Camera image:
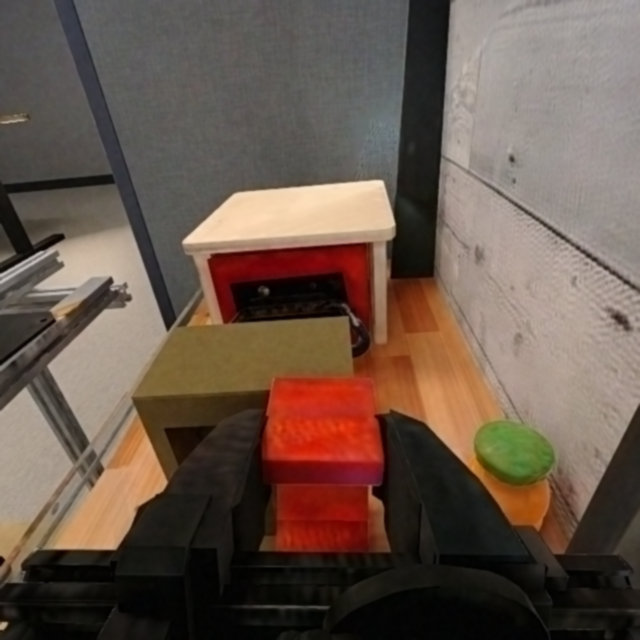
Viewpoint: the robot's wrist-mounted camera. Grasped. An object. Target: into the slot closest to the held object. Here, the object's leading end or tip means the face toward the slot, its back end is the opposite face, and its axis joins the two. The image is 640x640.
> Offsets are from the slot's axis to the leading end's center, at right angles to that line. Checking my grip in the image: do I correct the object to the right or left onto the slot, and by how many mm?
Left, 30.3 mm
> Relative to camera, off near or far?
Near
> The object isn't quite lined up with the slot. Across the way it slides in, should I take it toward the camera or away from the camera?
away
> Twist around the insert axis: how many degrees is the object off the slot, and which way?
4°, clockwise
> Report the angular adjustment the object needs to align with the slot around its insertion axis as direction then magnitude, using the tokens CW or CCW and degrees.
CCW 4
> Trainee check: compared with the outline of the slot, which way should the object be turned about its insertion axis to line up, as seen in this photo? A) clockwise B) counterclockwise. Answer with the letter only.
B
